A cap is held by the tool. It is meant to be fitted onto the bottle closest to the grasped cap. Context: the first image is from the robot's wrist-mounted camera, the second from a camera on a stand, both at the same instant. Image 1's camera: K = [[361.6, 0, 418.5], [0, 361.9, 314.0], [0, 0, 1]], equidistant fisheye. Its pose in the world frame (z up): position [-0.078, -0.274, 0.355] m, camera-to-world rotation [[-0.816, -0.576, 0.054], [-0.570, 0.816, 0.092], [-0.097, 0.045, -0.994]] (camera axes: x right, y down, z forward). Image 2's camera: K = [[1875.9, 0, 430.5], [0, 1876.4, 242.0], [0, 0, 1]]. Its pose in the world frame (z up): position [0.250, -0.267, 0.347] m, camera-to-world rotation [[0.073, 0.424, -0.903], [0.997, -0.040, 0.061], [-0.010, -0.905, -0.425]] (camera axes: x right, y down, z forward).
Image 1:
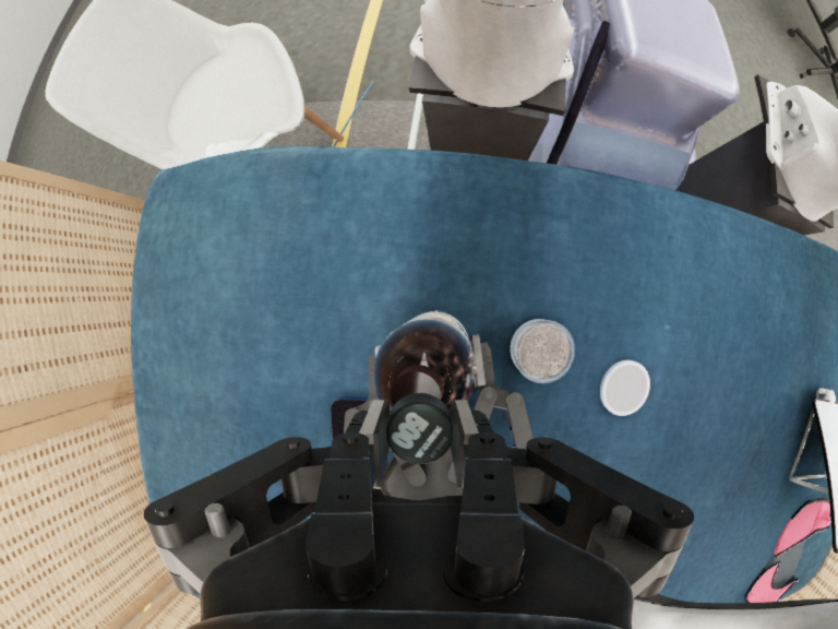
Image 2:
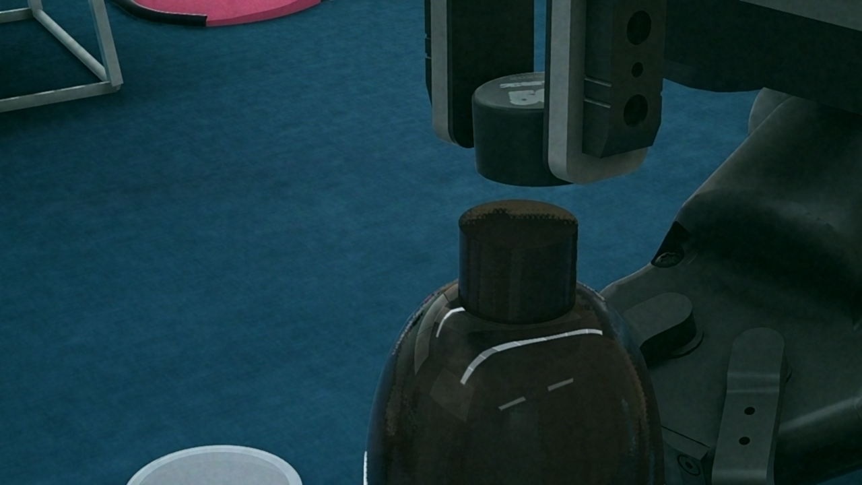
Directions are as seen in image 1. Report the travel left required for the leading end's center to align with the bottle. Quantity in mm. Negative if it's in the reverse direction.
6
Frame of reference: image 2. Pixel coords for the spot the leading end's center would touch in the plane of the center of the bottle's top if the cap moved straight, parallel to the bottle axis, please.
(543, 205)
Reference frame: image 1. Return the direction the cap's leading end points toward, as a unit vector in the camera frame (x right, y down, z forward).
[0.01, -0.05, 1.00]
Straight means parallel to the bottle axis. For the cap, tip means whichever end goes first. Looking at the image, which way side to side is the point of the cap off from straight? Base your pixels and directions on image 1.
Left
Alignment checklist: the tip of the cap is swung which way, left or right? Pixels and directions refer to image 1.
left
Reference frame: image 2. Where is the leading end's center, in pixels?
(544, 164)
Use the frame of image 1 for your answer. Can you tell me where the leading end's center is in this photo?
(420, 422)
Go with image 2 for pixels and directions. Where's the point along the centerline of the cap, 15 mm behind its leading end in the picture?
(541, 93)
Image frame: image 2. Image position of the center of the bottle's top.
(518, 222)
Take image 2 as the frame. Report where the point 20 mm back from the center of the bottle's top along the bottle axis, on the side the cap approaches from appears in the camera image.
(519, 129)
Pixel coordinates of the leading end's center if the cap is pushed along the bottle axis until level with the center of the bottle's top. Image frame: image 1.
(421, 415)
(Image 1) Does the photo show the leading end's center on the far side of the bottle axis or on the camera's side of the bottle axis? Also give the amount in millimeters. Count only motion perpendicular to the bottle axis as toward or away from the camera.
far side, 8 mm
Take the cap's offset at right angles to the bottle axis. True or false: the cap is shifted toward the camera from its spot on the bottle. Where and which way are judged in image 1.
False
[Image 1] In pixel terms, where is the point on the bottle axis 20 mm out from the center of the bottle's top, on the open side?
(410, 409)
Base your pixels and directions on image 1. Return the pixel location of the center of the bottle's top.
(415, 396)
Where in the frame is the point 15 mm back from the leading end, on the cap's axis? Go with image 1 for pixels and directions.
(419, 434)
